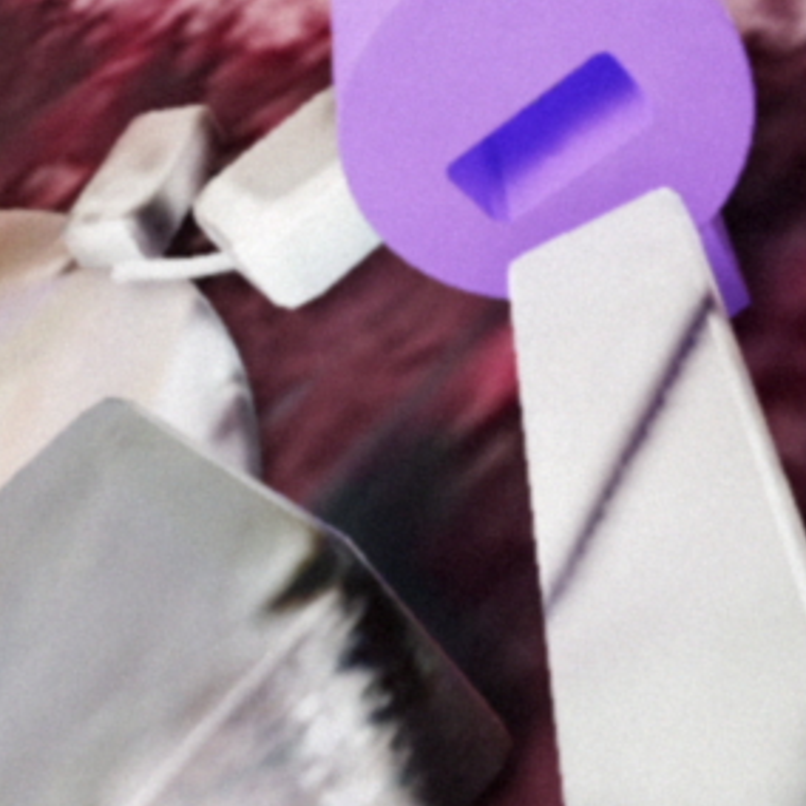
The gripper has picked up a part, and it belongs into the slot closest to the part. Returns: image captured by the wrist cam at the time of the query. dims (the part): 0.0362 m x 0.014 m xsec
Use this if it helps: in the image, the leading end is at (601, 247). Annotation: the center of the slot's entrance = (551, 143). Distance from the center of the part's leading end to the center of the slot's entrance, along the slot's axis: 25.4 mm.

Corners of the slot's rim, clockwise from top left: (440, 171), (605, 46), (663, 114), (502, 229)
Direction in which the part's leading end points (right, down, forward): [-0.14, -0.64, 0.75]
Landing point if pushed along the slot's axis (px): (582, 168)
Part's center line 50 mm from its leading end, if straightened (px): (646, 436)
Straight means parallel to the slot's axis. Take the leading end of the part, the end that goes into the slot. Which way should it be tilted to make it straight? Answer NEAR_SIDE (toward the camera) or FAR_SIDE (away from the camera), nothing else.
NEAR_SIDE
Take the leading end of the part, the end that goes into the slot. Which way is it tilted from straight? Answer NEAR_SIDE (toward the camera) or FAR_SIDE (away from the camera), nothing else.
FAR_SIDE
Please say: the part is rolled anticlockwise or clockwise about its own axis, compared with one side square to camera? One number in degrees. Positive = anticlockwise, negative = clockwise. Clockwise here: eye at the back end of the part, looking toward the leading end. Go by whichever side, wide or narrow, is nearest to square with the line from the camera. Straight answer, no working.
14
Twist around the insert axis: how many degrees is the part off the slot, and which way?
12°, clockwise
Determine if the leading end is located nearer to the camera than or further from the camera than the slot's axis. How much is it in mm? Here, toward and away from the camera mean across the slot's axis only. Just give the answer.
Further, 7.7 mm
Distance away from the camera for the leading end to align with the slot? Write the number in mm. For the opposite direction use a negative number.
-7.7
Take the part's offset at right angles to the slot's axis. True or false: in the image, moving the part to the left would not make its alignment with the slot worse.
True
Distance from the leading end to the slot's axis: 9.2 mm
